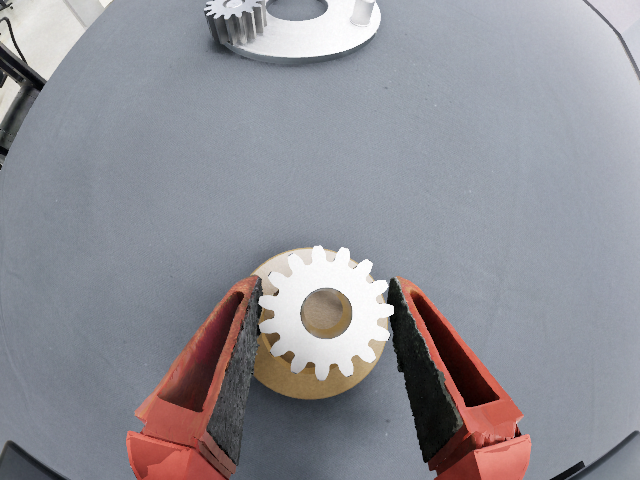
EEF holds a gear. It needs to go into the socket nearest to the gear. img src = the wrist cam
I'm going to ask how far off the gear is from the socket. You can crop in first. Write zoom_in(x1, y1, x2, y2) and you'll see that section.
zoom_in(150, 110, 430, 390)
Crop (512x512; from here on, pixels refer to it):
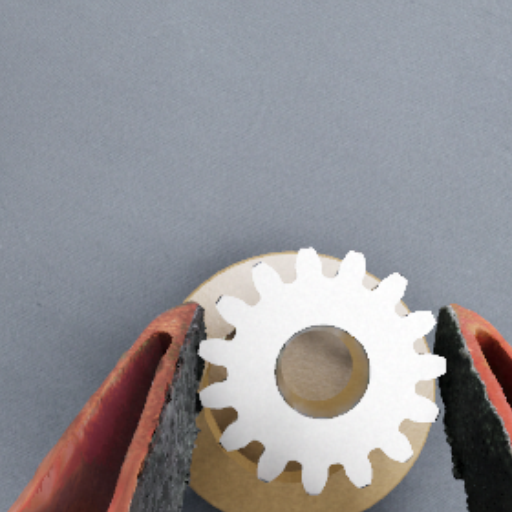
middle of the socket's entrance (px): (294, 396)
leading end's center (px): (316, 365)
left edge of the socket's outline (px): (202, 395)
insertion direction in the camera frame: [-0.08, 0.15, 0.99]
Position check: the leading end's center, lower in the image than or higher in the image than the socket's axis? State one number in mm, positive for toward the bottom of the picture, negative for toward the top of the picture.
-10.6
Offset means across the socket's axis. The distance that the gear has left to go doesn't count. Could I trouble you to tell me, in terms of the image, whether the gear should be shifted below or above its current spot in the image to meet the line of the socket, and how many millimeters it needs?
Below, 10.6 mm
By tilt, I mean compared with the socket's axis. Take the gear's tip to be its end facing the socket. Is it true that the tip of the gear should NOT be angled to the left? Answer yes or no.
no
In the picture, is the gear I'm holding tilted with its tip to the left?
No
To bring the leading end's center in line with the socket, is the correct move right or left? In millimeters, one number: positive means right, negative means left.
-3.7
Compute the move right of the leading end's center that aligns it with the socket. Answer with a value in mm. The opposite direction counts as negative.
-3.7
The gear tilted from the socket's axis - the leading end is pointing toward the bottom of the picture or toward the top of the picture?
down
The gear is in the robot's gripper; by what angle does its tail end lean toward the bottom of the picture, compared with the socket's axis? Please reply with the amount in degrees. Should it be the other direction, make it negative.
-3
